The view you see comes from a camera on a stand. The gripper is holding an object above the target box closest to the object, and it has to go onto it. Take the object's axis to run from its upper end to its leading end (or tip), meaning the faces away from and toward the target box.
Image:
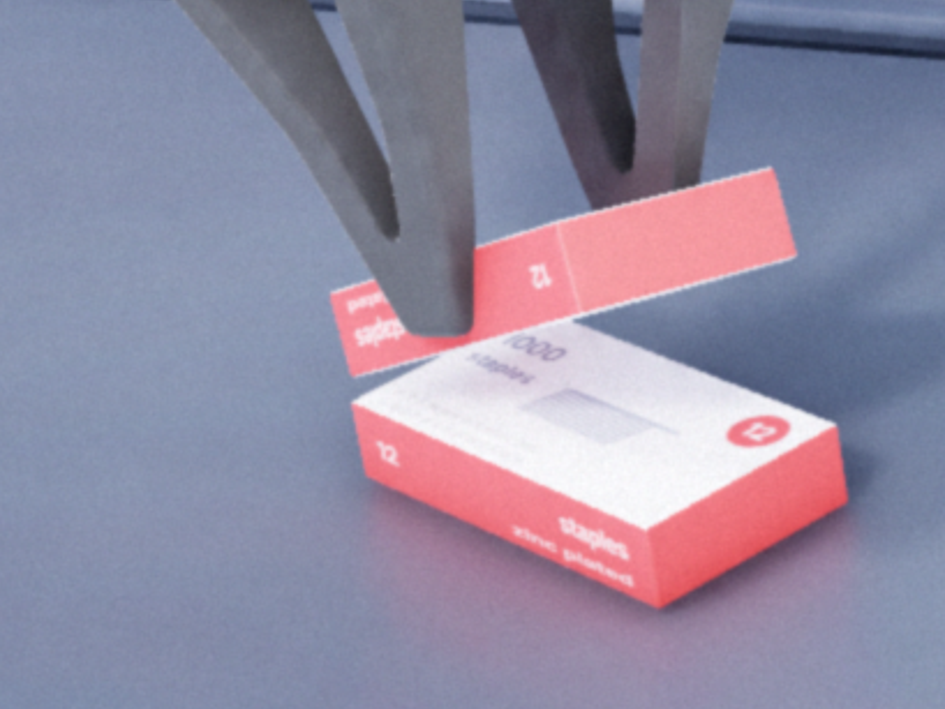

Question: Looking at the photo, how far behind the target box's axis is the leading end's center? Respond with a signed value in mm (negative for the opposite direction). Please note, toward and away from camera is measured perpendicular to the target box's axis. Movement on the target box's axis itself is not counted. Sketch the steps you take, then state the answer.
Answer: Leading end at [567, 319], target box at [587, 411]
Gap along the axis ≈ 17.2 mm
Pushed straight on, it lands at [586, 425]
Its miss has a component of 14.1 px toward the viewer
Scale that way ≈ 3.2 px/mm
Offset = 14.1 / 3.2 = 4.4 mm
So: -4.4

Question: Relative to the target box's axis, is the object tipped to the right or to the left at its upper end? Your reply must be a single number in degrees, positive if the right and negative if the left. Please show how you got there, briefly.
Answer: Leading end at [567, 319]
10 mm back along its center line: [549, 251]
If it were straight, that would be at [557, 256]
The difference has a component of 6.6 px to the left
At about 7.1 px/mm, that's 6.6 / 7.1 = 0.9 mm
Its upper end leans asin(0.9 / 10) = 5° that way, so its leading end points to the right
So: -5

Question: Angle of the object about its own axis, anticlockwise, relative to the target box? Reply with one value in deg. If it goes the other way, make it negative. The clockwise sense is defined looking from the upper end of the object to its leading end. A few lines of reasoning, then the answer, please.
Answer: Across its leading end, its midline runs from [460, 348] to [672, 291]
Matched to the target box, that would run from [464, 347] to [668, 292]
So it's rolled about 4° clockwise
So: -4

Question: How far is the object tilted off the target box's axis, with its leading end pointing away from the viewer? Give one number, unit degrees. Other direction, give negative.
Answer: -26
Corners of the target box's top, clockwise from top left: [345, 399], [536, 302], [841, 423], [645, 532]
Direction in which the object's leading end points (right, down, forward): [0.26, 0.97, -0.01]
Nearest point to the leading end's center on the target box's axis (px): [569, 305]
